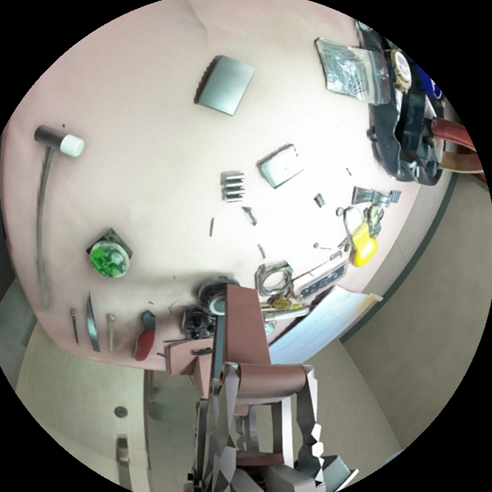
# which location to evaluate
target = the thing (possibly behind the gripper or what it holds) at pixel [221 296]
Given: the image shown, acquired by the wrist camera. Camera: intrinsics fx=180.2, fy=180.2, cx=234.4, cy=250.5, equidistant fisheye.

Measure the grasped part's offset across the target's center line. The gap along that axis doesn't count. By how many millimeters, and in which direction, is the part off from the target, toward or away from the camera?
4 mm toward the camera
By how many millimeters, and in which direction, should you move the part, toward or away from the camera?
4 mm away from the camera
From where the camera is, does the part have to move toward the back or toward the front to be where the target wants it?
back
